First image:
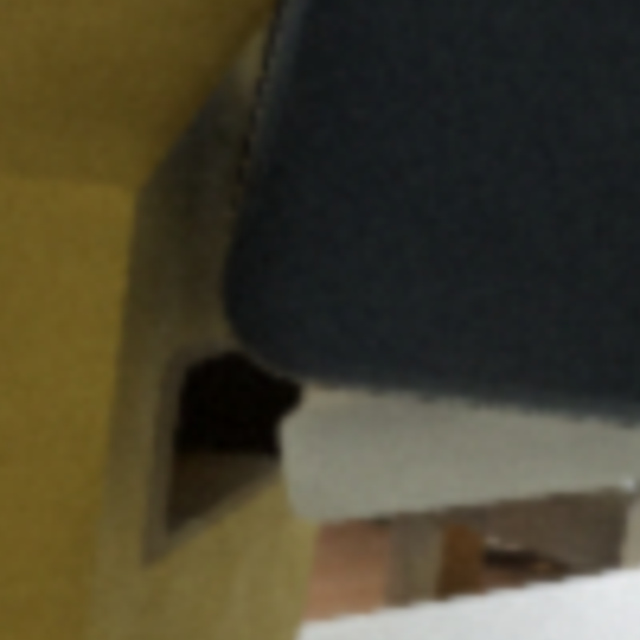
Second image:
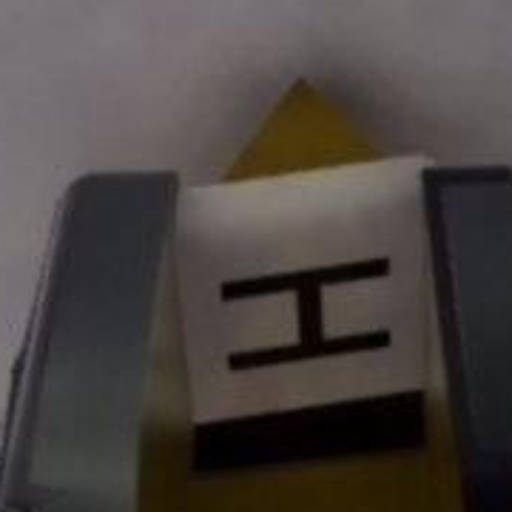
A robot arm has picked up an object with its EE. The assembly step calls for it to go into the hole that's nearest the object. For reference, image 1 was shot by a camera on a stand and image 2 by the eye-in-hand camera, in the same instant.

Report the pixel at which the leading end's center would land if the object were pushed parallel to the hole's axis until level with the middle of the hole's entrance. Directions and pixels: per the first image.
(247, 409)
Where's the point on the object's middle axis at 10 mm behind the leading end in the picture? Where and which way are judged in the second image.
(304, 288)
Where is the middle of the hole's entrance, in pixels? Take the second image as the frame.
(316, 426)
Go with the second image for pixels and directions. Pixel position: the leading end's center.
(310, 385)
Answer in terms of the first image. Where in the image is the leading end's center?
(344, 415)
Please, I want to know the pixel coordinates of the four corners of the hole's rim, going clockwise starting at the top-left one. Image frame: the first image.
(182, 366), (310, 326), (296, 455), (162, 539)
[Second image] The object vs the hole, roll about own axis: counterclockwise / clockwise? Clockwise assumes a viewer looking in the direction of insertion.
Counterclockwise
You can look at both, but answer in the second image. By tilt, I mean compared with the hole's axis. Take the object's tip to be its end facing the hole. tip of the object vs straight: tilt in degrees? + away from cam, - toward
+13°
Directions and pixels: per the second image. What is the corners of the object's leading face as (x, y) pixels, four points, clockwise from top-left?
(173, 379), (434, 339), (450, 391), (182, 432)
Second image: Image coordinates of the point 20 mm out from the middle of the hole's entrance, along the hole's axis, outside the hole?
(271, 192)
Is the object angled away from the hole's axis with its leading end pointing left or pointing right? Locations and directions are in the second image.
Left
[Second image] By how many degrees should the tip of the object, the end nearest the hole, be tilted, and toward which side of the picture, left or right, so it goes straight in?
5° to the right
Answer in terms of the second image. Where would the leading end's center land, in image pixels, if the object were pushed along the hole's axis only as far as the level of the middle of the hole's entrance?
(318, 430)
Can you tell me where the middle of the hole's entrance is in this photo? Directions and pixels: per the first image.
(247, 417)
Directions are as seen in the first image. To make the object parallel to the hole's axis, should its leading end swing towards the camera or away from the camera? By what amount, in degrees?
8° towards
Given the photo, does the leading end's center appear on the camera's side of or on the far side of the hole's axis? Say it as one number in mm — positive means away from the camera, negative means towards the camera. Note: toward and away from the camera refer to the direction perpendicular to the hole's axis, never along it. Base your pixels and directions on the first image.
0
